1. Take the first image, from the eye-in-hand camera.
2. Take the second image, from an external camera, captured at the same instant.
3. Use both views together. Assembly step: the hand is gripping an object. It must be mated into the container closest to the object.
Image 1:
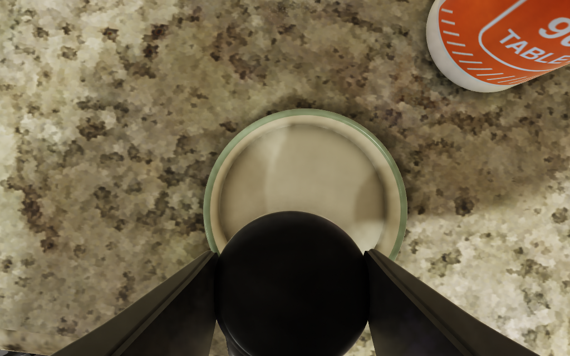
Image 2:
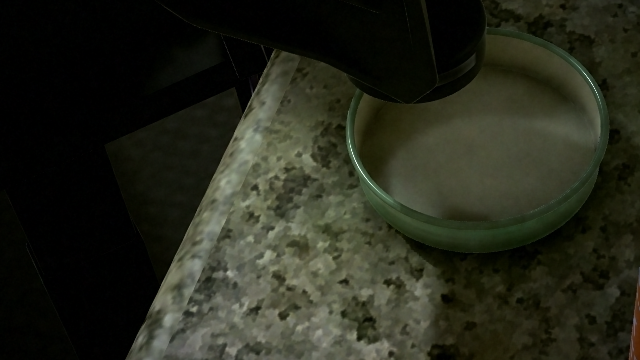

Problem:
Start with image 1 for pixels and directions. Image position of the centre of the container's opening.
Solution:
(306,210)

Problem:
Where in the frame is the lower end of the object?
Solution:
(292,277)

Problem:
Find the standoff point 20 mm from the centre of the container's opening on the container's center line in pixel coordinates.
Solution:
(312,216)

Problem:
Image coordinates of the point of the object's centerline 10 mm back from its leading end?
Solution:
(291,288)

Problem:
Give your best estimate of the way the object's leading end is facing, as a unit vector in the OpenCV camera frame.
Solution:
[0.04, 0.03, 1.00]

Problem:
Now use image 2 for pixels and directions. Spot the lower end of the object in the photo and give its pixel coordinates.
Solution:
(412,53)

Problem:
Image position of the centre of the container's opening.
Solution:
(475,120)

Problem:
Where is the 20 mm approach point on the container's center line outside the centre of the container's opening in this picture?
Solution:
(474,73)

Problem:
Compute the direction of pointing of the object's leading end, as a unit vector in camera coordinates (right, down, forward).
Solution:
[0.09, 0.66, 0.75]

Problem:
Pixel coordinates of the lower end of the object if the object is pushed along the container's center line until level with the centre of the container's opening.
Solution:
(416,99)

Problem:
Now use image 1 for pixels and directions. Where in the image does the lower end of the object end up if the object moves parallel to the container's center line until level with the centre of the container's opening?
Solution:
(289,260)

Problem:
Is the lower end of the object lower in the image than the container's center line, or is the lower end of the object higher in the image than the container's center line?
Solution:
lower

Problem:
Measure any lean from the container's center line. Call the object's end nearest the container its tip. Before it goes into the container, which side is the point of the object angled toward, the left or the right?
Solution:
It's angled toward the right.

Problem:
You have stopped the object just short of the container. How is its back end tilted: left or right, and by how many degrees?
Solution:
Left, 4°

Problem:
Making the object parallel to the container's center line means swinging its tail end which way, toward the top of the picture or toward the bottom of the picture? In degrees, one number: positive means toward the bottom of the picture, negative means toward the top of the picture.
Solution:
0

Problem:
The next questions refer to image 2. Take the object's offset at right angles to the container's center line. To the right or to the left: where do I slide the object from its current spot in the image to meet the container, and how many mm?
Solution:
To the right, 16 mm

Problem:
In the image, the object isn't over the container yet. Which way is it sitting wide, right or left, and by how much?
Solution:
Left, 16 mm
